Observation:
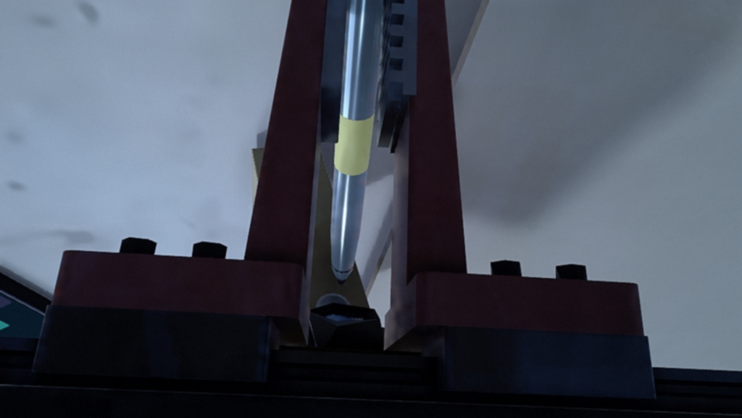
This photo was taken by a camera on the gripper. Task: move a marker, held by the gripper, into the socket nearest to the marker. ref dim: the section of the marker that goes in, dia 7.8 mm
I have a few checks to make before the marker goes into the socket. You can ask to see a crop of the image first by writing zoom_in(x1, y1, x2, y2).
zoom_in(280, 210, 420, 350)
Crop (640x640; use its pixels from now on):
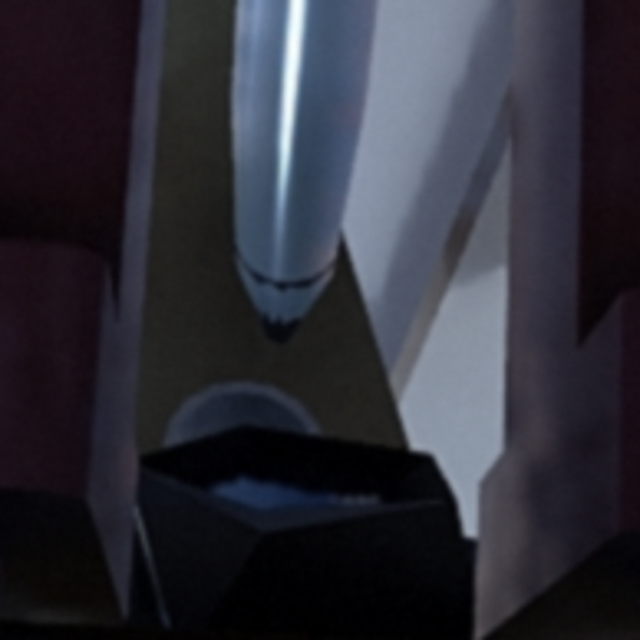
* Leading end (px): (279, 330)
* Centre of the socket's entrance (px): (245, 448)
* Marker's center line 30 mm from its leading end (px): (303, 46)
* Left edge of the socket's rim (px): (178, 437)
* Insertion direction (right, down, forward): [-0.14, 0.69, 0.71]
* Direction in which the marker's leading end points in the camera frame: [-0.09, 0.68, 0.72]
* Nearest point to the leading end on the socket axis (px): (249, 424)
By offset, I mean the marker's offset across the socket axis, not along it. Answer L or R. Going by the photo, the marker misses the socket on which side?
R
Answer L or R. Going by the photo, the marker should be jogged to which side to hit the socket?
L
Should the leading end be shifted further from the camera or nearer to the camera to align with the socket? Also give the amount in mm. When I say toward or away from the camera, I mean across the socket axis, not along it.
Nearer, 8 mm
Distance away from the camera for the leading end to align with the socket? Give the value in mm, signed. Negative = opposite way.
-8
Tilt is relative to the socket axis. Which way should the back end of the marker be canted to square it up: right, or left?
It should be canted right.
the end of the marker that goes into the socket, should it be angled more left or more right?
left
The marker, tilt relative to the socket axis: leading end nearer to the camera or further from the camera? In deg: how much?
Further, 1 deg
